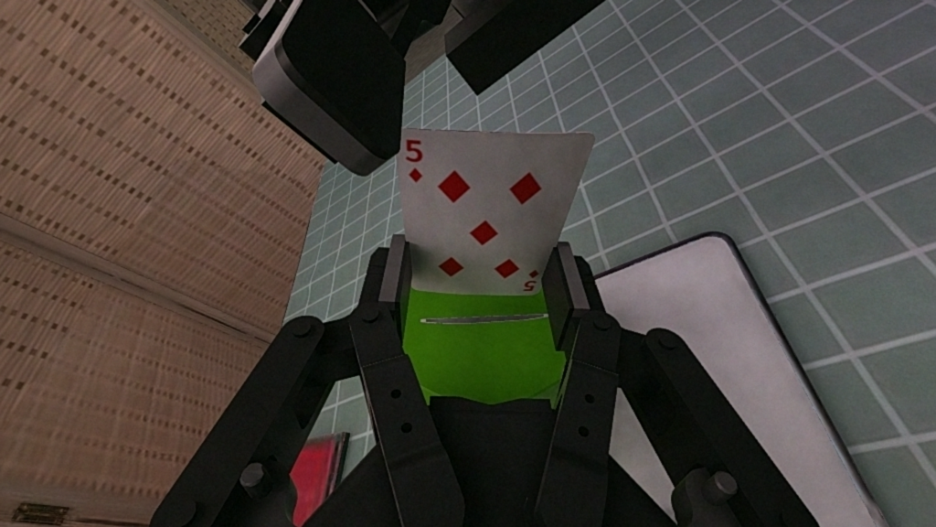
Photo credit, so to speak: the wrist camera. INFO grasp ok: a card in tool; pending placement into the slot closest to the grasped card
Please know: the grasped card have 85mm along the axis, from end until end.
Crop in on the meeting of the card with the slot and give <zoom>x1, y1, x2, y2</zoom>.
<zoom>280, 0, 740, 460</zoom>
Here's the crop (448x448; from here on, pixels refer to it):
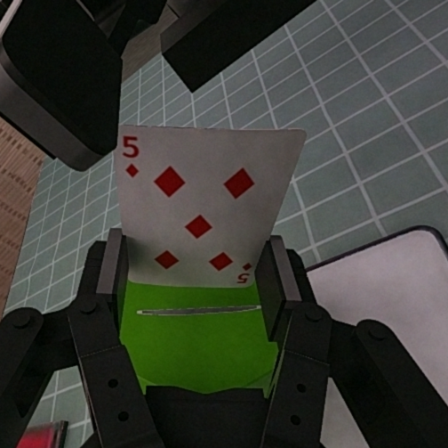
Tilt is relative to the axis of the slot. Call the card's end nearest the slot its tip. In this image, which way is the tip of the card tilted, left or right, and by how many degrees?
Left, 6 degrees
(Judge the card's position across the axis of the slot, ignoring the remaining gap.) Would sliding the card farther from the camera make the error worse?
No
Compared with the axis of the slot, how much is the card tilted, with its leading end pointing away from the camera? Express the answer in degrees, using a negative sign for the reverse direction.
+15
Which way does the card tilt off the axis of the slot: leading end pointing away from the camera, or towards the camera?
away
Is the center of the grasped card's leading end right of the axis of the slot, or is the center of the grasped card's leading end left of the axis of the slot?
left
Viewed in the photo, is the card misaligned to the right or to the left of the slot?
Left
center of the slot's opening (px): (199, 311)
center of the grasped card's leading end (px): (190, 285)
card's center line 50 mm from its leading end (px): (200, 212)
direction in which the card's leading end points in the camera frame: [-0.06, 0.56, 0.82]
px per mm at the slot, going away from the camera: 1.5
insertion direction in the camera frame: [0.04, 0.76, 0.65]
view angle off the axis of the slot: 41°
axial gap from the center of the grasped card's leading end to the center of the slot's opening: 24 mm
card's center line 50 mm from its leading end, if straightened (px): (185, 188)
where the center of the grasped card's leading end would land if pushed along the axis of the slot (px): (191, 321)
